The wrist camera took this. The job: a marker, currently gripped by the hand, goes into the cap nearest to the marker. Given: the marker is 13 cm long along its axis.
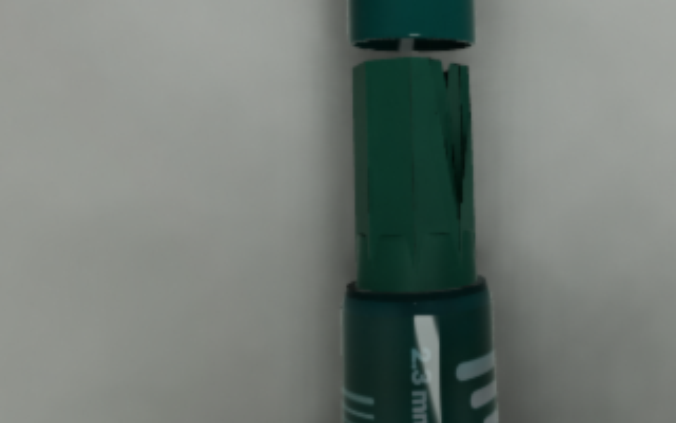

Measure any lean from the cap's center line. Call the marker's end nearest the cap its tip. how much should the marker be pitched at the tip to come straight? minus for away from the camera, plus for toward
+5.1°
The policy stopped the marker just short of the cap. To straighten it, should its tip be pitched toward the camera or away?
Its tip should be pitched toward the camera.
